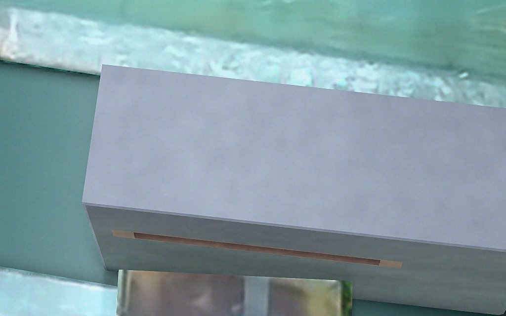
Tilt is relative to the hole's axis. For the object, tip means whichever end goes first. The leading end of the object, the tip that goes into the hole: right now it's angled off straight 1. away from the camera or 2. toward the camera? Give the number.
1
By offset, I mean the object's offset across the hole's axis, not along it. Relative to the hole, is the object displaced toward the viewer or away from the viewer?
Away from the viewer
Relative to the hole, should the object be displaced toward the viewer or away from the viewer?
Toward the viewer
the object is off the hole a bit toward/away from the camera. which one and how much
away, 2.7 mm
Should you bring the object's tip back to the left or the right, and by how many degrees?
The right, 4°
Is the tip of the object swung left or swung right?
It's swung left.
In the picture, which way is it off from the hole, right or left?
left
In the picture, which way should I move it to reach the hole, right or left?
right
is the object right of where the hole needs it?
no
